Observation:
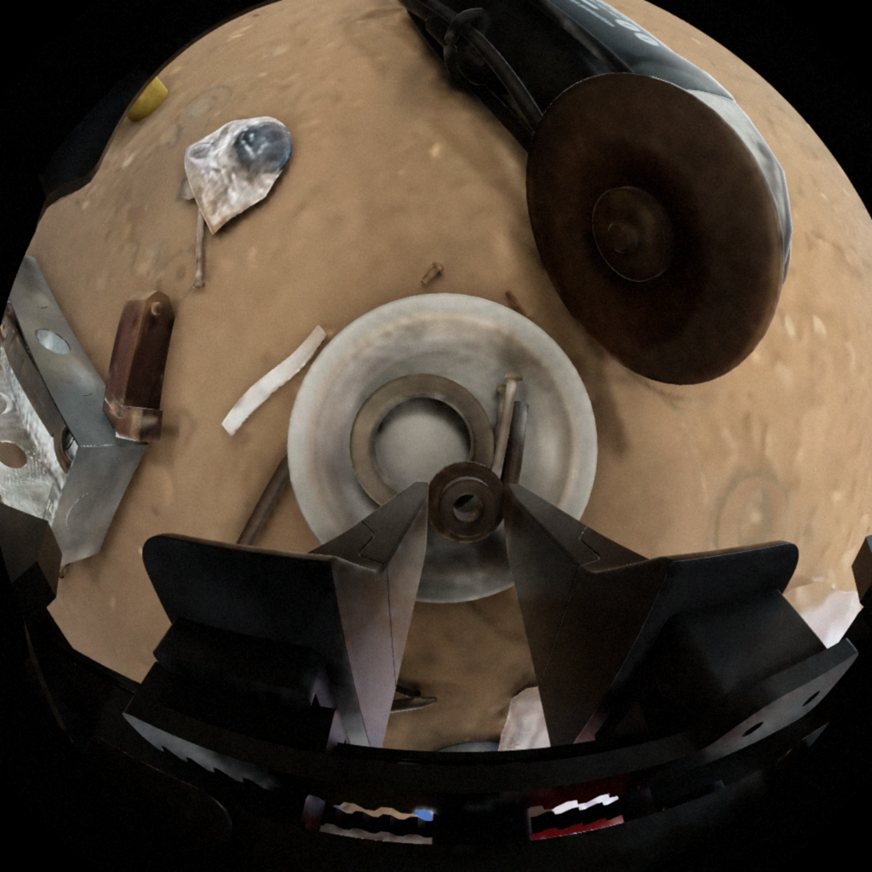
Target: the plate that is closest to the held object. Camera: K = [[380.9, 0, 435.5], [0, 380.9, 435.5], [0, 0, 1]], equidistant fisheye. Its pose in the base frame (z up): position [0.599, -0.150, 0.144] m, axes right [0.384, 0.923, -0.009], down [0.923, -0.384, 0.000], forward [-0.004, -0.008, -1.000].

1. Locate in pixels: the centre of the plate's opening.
[442, 450]
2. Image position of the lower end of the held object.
[465, 499]
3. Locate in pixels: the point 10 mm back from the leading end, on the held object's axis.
[467, 505]
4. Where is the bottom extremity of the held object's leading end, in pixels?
[464, 537]
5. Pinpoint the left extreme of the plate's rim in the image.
[295, 449]
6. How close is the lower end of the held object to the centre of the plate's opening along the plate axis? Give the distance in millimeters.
Can't tell exactly from nearly end-on: about 0 to 4 mm. A side view would help.
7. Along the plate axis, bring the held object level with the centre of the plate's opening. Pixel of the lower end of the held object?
[464, 499]
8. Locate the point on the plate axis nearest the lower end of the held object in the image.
[442, 450]
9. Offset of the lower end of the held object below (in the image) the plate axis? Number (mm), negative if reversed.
15.7
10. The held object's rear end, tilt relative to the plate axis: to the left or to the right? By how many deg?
0 deg
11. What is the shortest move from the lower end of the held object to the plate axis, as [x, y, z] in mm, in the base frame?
[-17.2, -0.5, 0.0]
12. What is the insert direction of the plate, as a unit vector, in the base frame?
[0.00, 0.00, -1.00]
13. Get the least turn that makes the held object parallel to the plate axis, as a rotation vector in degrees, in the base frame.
[0, 0, 0]
